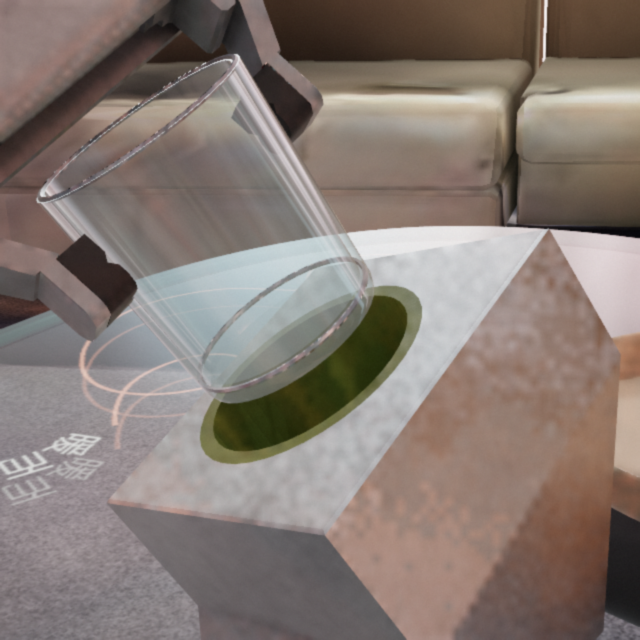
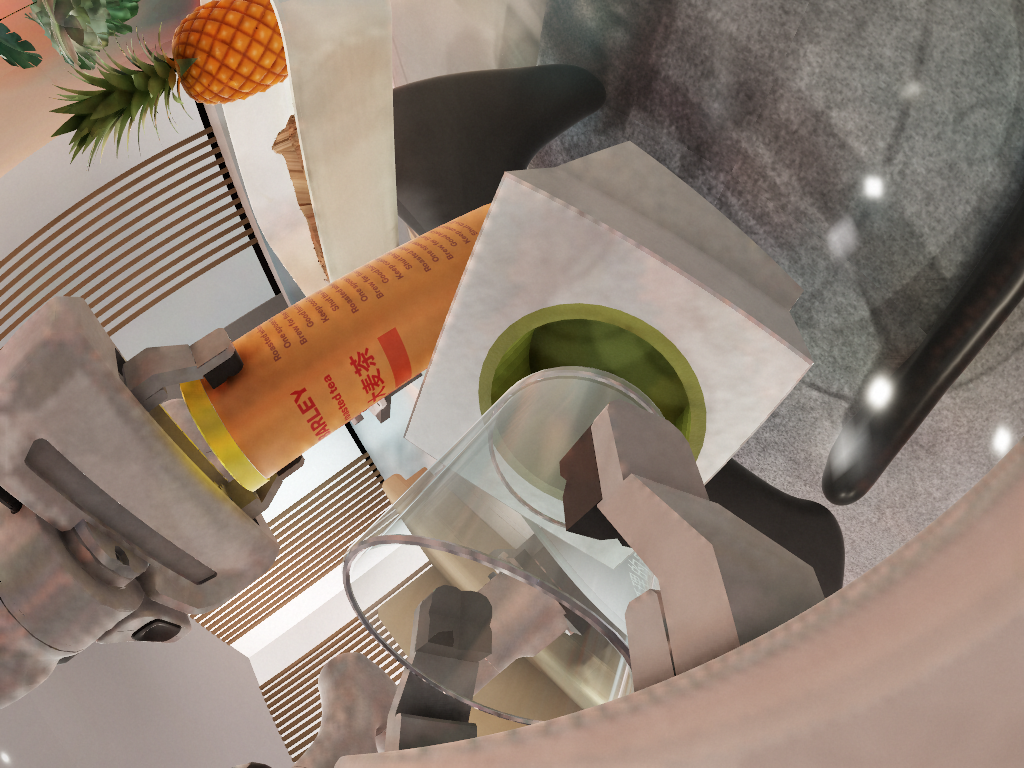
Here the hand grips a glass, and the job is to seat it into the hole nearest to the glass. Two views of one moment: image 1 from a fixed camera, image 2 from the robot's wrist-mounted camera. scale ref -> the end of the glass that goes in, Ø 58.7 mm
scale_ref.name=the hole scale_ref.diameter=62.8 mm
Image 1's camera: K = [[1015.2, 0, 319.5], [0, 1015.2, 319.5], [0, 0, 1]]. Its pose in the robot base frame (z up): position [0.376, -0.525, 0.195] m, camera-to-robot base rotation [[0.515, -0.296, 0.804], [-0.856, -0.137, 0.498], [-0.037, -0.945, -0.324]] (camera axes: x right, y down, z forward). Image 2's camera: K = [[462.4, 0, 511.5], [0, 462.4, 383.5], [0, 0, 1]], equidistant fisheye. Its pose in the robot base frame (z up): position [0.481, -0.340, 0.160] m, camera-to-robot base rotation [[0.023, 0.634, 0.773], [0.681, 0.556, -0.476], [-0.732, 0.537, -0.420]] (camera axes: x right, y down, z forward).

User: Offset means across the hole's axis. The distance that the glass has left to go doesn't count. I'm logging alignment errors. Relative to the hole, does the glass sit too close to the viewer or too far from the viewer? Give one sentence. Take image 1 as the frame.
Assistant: It sits too far from the viewer.
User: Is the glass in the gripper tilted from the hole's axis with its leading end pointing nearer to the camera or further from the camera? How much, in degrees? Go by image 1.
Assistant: 0°
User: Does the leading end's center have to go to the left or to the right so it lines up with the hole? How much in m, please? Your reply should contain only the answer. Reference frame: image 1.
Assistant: 0.002 m left
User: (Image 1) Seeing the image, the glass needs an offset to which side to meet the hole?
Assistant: The left
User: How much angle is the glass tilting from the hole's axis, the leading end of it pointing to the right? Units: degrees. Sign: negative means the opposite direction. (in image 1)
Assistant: 0
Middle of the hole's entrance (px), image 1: (307, 369)
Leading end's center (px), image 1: (290, 335)
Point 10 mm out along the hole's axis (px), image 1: (287, 341)
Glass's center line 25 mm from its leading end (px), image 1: (239, 265)
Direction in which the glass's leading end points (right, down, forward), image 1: [0.54, 0.75, 0.38]
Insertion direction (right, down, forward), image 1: [0.54, 0.76, 0.37]
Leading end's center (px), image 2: (582, 450)
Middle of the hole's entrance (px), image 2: (586, 418)
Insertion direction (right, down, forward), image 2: [0.38, -0.45, 0.81]
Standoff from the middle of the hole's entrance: 0.009 m
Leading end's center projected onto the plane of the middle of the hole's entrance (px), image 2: (589, 434)
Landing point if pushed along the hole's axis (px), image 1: (308, 359)
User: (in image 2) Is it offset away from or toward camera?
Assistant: Away
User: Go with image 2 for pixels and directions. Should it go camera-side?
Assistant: Yes.
